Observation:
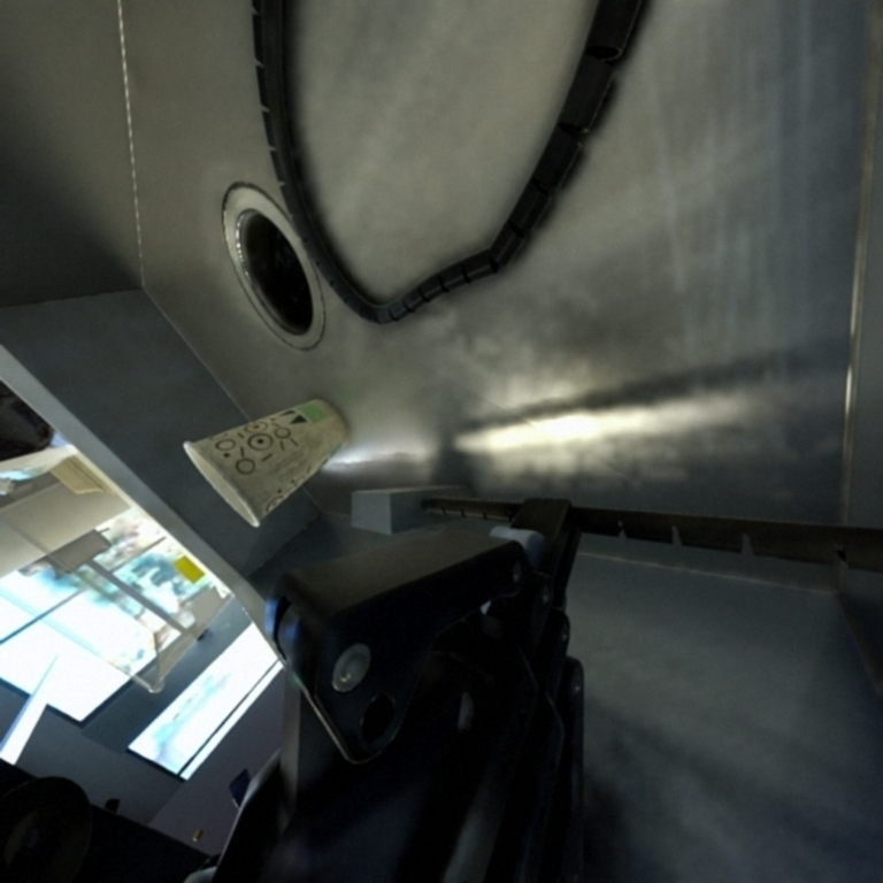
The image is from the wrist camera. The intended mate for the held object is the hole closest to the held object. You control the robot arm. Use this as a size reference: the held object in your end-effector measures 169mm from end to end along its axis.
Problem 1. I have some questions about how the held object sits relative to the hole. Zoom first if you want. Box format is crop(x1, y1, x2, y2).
crop(360, 440, 480, 560)
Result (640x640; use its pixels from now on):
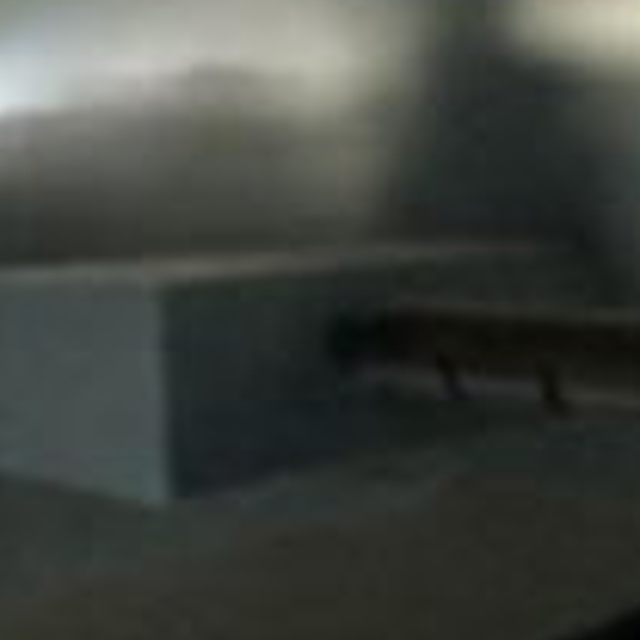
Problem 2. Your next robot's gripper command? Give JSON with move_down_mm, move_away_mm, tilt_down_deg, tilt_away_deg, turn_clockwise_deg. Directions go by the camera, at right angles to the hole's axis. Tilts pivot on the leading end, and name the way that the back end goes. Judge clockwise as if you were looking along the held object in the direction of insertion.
{"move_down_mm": 0.2, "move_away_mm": 3.0, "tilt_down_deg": -1, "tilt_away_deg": 1, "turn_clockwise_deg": 0}
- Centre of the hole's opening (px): (362, 343)
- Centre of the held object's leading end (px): (385, 342)
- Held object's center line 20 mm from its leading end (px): (505, 355)
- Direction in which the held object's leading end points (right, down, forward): [-0.71, 0.10, 0.70]
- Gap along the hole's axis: 7.4 mm
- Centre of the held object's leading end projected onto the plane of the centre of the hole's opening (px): (345, 340)
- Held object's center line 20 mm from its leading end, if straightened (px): (507, 351)
